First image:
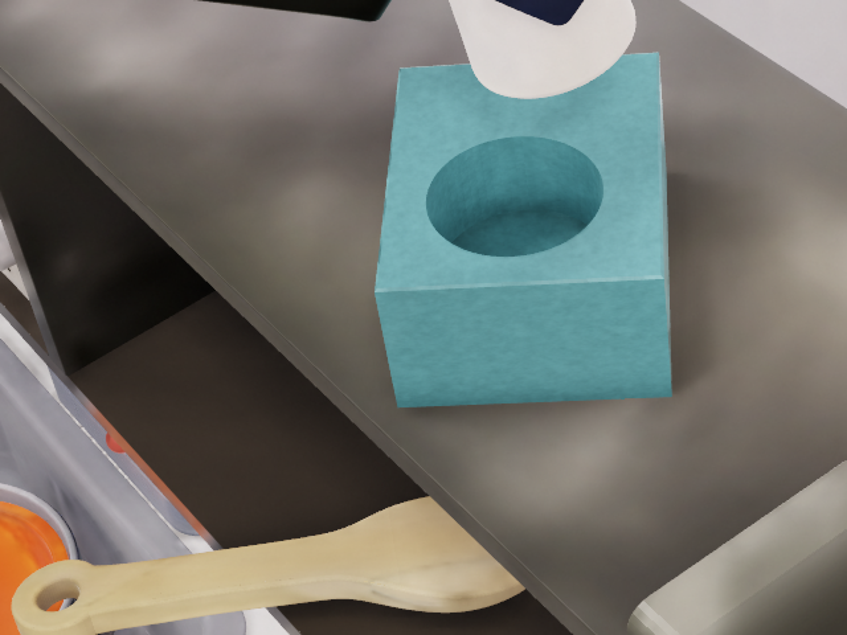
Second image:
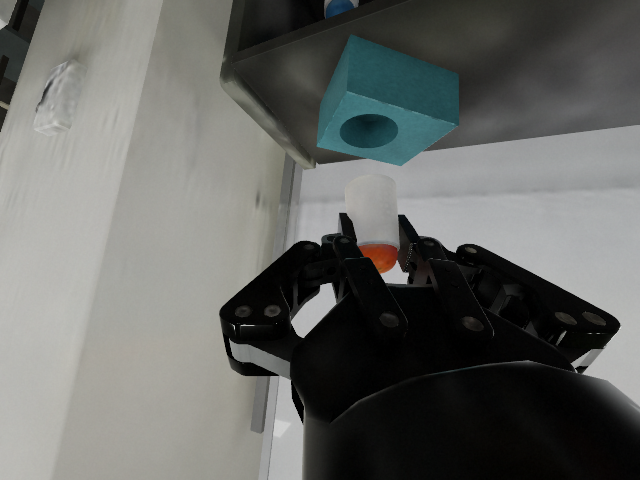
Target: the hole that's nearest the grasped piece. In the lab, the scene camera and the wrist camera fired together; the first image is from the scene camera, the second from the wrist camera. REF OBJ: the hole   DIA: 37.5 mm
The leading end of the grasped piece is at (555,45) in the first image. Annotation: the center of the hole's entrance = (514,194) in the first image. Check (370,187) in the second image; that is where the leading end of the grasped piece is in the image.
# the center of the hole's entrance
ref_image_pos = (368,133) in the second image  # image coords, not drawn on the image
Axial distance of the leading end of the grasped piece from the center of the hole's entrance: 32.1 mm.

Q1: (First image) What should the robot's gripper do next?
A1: Tilt the grasped piece's tail end 12° right, pivoting on its leading end. Move the grasped piece 11.9 mm left and 7.6 mm towards the camera. Then guide it straight in.

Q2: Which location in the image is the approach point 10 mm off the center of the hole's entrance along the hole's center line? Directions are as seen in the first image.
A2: (509,159)

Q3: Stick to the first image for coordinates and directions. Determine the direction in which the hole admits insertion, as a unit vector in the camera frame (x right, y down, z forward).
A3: [0.13, 0.70, 0.70]

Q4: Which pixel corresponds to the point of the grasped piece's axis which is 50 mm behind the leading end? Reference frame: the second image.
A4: (374,258)

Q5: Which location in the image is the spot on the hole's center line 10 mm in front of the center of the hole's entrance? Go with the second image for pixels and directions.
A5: (367,147)

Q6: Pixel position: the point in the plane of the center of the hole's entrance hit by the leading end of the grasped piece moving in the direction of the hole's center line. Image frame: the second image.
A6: (372,144)

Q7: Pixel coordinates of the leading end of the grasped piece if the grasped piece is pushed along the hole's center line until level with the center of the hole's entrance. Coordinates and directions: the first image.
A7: (567,164)

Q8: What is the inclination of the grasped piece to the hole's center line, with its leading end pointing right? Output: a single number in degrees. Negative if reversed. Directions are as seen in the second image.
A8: -5
